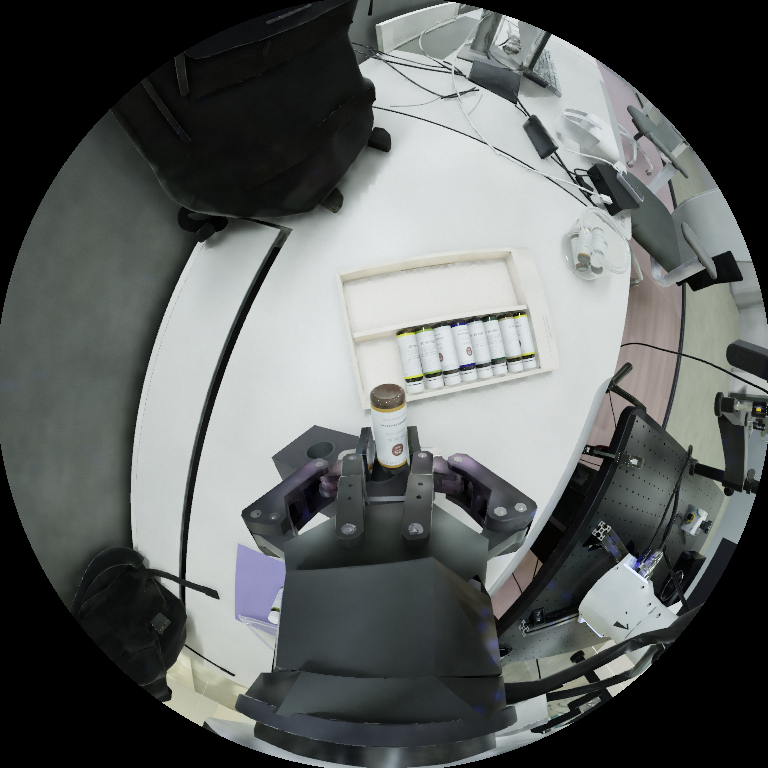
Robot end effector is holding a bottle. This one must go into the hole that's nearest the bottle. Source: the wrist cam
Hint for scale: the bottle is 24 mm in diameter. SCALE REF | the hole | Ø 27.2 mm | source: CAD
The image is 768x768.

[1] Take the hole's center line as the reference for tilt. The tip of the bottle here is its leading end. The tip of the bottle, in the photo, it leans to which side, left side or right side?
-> left
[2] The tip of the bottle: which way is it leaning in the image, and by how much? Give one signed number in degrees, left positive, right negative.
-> 4°
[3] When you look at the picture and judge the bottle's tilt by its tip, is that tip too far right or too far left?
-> The tip is too far left.
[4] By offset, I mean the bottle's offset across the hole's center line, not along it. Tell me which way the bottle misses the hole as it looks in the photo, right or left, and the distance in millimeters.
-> Right, 10.8 millimeters
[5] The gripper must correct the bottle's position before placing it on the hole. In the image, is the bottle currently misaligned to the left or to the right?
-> To the right
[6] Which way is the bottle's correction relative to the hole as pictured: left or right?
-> Left
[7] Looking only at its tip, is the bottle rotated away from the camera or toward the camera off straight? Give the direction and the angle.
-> Away from the camera, 8°
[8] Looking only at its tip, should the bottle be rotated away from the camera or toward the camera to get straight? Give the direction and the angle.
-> Toward the camera, 8°
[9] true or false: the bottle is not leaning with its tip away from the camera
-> false
